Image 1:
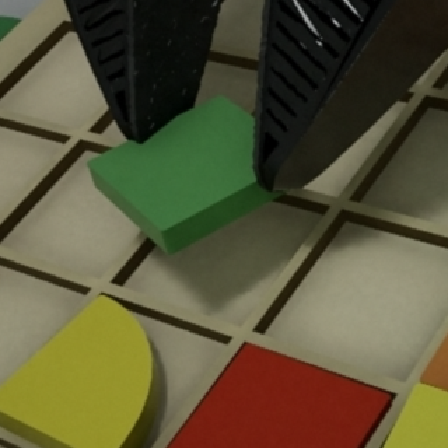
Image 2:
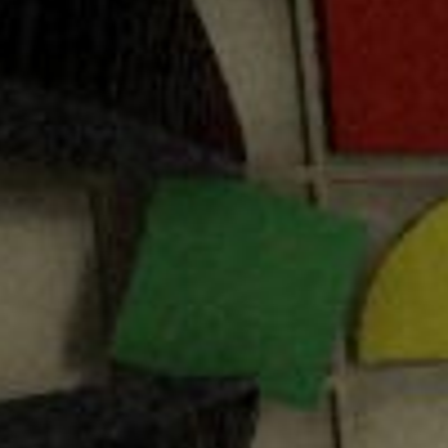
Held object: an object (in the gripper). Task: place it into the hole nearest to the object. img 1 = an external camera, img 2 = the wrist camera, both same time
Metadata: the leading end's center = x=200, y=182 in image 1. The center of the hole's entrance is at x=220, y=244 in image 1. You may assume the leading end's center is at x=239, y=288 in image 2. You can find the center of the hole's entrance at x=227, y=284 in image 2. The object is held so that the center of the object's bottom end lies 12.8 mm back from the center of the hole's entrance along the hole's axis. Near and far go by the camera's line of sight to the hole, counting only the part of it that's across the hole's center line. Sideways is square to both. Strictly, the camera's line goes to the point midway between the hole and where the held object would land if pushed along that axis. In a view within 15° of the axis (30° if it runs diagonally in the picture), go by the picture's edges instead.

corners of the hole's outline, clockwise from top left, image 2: x=109, y=184, x=315, y=180, x=334, y=375, x=133, y=394
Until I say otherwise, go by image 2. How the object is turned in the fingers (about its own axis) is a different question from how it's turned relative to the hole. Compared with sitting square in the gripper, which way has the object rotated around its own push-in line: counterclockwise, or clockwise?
It has rotated clockwise, by 18.5 degrees.
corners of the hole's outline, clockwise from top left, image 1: x=202, y=170, x=332, y=205, x=240, y=328, x=108, y=282
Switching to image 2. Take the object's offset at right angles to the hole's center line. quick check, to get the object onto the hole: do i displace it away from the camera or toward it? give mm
away from the camera, 2.0 mm
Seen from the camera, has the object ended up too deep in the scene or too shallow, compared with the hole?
Too shallow
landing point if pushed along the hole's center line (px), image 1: x=223, y=234
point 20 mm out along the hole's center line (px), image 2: x=270, y=281
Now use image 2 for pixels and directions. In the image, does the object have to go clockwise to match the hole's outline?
No.
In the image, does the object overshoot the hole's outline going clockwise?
Yes.
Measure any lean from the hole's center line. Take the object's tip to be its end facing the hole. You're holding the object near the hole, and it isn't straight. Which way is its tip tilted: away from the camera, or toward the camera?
away
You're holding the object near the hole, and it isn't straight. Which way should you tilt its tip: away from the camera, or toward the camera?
toward
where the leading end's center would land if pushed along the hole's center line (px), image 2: x=213, y=290
